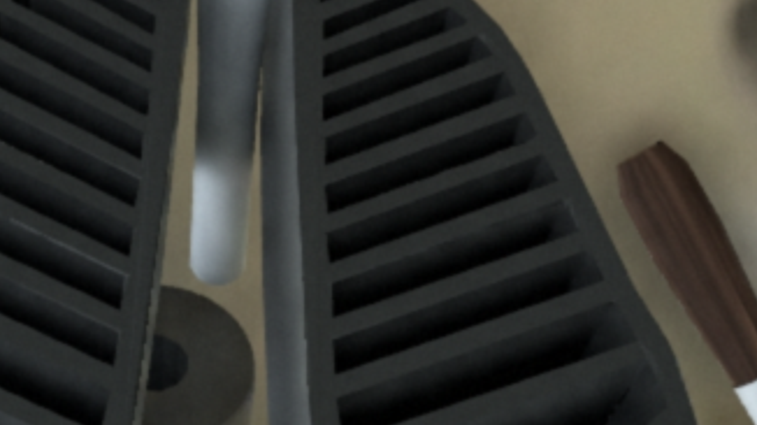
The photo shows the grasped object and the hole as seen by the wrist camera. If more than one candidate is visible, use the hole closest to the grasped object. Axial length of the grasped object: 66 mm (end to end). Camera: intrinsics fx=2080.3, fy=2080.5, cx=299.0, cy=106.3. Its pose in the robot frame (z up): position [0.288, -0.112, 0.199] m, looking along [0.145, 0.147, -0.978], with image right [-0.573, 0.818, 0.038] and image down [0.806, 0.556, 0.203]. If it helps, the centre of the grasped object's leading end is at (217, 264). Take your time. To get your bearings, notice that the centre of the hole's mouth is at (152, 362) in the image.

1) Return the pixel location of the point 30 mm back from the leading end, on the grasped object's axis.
(232, 11)

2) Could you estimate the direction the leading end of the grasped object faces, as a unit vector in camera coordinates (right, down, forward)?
[-0.06, 0.66, 0.75]

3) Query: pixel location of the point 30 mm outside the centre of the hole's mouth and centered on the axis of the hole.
(160, 95)

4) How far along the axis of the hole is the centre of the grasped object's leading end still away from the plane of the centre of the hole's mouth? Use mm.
2.6 mm

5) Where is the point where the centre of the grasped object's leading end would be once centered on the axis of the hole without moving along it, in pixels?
(153, 342)

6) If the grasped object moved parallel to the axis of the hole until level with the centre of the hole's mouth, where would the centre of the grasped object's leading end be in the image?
(216, 284)

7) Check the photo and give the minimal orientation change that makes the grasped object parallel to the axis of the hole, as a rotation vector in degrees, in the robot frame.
[2, -3, 0]

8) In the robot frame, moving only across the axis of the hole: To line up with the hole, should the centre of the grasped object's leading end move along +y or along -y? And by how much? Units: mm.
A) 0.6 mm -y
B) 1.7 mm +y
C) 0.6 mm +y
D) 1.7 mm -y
D

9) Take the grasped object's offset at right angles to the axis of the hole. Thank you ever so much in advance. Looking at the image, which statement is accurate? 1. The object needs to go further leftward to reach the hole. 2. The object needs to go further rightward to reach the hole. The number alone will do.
1

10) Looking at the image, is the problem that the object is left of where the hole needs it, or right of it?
It's right of it.

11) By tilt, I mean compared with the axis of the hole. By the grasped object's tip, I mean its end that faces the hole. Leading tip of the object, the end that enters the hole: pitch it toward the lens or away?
Toward the lens

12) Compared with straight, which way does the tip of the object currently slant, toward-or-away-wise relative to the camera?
Away from the camera

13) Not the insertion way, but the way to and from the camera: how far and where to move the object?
8.4 mm closer to the camera

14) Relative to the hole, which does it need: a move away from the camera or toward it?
toward
